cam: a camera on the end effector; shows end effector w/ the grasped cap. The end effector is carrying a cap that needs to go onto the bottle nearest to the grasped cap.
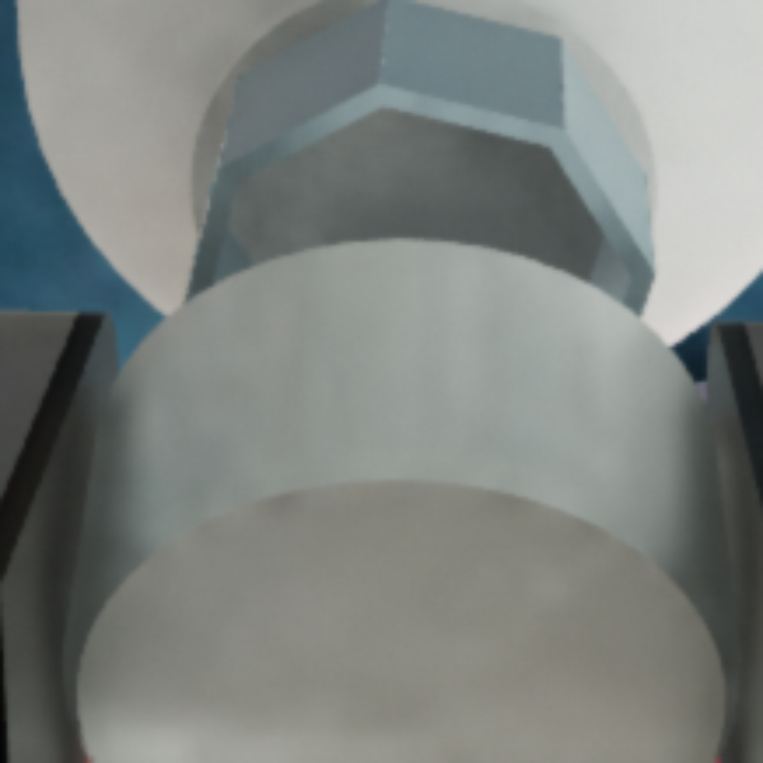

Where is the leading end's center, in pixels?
(404, 479)
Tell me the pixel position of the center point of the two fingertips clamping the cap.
(409, 508)
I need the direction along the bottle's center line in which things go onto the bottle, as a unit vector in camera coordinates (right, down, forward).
[0.05, -0.44, 0.90]
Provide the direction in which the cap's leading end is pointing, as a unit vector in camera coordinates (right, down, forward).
[0.02, -0.60, 0.80]
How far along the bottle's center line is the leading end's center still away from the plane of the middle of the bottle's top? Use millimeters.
17.7 mm
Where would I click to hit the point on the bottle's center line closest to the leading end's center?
(404, 454)
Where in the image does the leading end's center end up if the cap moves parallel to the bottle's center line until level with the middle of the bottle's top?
(415, 324)
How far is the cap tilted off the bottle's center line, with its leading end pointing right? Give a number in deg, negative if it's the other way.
-2.2
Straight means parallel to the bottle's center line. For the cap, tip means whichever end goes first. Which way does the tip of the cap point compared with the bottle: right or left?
Left
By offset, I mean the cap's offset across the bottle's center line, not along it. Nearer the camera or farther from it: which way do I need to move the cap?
Nearer the camera.
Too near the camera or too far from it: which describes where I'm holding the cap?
Too far from it.
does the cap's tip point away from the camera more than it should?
no
